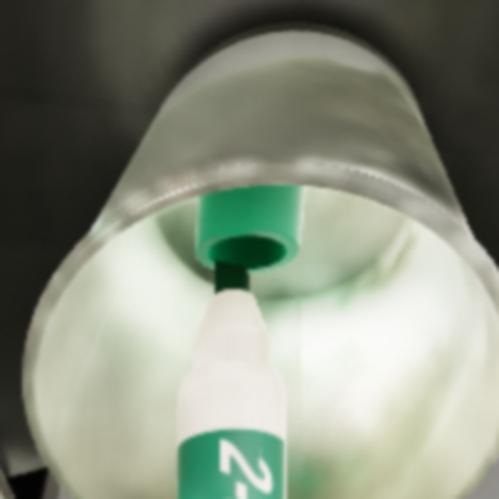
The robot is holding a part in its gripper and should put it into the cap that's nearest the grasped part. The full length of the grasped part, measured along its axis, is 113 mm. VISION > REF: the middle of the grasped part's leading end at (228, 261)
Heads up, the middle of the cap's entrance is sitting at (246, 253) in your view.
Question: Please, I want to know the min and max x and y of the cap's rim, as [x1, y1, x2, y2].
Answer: [207, 235, 286, 269]
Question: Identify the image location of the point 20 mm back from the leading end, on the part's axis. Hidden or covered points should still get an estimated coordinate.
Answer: (227, 383)
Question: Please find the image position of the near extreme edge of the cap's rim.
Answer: (248, 235)
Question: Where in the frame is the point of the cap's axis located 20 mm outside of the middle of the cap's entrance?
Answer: (240, 379)
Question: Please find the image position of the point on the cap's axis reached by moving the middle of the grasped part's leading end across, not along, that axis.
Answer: (246, 262)
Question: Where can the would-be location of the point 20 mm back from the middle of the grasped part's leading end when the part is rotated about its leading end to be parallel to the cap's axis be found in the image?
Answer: (222, 388)
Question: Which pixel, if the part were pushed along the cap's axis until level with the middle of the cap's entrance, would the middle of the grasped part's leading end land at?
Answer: (228, 252)
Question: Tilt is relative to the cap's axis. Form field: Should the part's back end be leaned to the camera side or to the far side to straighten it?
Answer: The back end should be leaned 6° to the far side.
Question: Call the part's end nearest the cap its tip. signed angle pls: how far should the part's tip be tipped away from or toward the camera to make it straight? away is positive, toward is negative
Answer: -6°
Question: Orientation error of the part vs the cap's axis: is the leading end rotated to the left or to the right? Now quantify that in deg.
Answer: 2° left
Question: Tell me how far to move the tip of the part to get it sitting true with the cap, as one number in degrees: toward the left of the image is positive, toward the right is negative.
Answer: -2°
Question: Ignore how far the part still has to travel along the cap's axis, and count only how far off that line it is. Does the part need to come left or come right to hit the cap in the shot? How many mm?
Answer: Right, 2.9 mm
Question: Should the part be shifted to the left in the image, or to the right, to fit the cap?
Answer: It should be shifted to the right.
